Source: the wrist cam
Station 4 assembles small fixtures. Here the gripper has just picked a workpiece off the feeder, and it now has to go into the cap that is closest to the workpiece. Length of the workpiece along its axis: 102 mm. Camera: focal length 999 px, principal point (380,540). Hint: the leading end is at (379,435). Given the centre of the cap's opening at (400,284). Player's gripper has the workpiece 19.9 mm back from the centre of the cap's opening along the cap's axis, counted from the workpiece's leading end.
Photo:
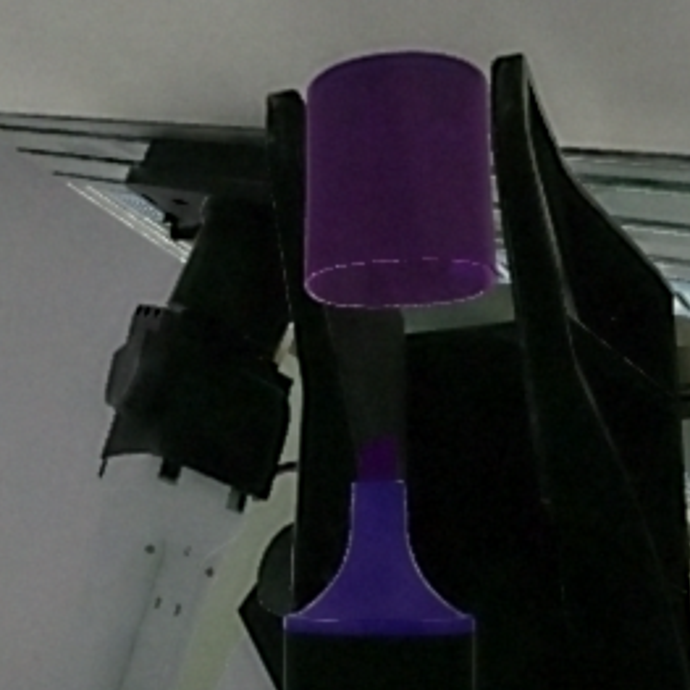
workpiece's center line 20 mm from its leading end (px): (379,574)
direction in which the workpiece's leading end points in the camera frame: [0.00, -1.00, -0.01]
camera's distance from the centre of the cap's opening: 14.4 cm
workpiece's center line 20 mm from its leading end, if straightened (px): (381,573)
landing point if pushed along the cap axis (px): (377,304)
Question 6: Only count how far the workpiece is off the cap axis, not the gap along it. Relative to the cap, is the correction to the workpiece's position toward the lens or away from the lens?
Toward the lens
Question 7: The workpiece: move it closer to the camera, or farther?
Closer
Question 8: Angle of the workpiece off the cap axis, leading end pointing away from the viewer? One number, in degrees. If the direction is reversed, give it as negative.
-10
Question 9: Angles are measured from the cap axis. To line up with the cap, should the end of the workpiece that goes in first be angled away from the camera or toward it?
away
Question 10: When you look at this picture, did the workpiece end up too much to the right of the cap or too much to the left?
left
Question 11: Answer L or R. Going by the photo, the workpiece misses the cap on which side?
L
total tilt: 10 deg
